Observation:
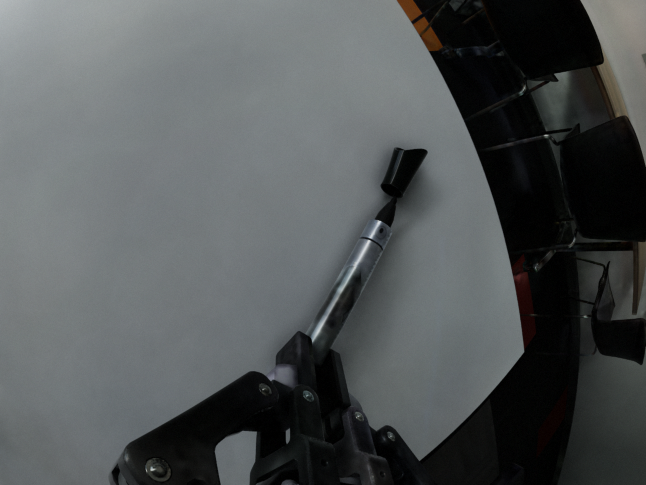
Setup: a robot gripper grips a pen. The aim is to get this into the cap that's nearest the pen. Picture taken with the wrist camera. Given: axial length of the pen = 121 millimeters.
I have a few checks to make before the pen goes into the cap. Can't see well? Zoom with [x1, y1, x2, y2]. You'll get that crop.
[340, 140, 440, 240]
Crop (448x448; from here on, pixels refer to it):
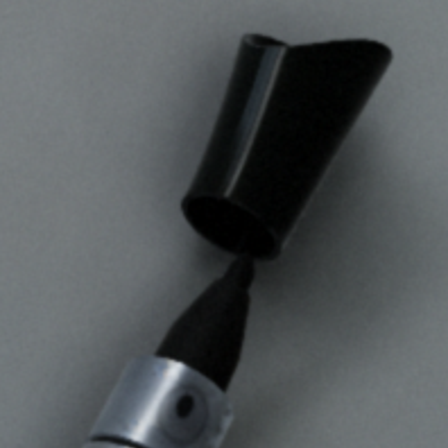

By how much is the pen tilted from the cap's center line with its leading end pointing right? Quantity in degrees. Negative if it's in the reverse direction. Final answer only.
-1

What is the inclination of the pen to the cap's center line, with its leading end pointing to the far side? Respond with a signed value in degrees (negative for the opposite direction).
7

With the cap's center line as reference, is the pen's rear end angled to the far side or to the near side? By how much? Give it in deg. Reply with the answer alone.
near side, 7 degrees

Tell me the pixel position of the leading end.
[249, 255]

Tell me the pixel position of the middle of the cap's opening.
[231, 227]

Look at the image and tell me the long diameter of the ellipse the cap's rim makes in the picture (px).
97 px

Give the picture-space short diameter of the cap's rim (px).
43 px

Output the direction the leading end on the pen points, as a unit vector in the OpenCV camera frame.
[0.49, -0.82, 0.31]

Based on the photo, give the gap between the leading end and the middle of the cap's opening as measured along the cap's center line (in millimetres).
2.7 mm

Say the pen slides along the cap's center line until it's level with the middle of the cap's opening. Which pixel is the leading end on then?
[257, 240]

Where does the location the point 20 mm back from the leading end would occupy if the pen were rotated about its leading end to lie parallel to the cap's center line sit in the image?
[185, 374]
